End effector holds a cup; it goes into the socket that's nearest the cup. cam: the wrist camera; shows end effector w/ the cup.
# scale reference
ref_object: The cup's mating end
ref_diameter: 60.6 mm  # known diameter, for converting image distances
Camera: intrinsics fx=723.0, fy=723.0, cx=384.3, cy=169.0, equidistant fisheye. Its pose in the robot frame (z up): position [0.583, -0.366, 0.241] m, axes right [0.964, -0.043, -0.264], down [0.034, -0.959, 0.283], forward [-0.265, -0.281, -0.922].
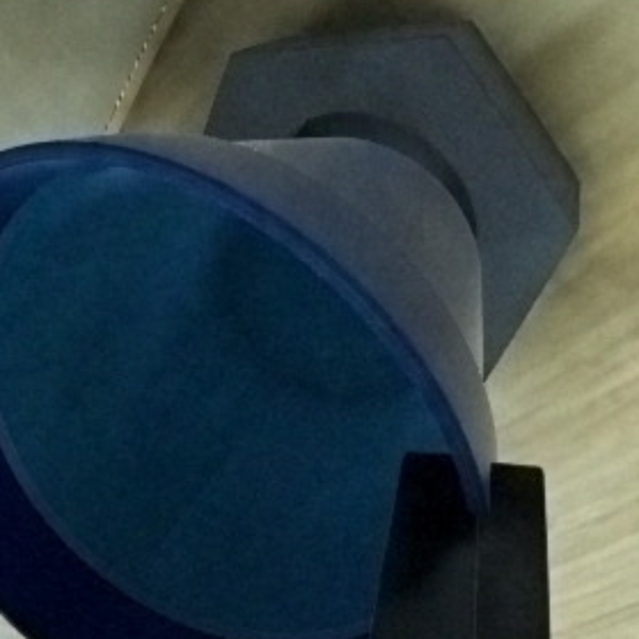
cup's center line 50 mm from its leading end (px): (243, 381)

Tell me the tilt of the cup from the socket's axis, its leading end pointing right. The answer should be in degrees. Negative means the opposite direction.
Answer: -2

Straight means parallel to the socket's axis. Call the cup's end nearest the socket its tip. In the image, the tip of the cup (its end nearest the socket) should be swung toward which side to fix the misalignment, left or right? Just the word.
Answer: right

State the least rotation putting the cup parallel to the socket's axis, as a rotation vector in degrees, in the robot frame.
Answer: [7, -2, 0]

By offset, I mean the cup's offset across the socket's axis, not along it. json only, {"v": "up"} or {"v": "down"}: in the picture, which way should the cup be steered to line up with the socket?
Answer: {"v": "down"}

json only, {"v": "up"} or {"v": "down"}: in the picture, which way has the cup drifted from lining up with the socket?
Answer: {"v": "up"}
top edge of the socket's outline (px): (354, 112)

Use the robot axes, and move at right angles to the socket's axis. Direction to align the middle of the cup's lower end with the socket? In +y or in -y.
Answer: -y

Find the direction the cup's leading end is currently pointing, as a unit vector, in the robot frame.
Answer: [-0.04, -0.12, -0.99]
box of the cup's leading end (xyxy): [220, 136, 481, 396]
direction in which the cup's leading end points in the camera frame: [0.23, -0.17, 0.96]
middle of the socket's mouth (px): (356, 232)
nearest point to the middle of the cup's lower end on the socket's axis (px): (300, 298)
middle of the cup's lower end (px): (344, 273)

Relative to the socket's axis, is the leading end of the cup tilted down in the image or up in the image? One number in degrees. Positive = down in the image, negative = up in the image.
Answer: 7

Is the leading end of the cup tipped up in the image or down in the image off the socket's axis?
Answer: down
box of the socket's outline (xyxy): [246, 112, 477, 339]

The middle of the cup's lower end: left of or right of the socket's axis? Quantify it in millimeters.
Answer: right, 10 mm

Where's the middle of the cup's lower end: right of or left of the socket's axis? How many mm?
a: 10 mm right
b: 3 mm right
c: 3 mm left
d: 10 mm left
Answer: a
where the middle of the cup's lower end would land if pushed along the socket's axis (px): (393, 209)
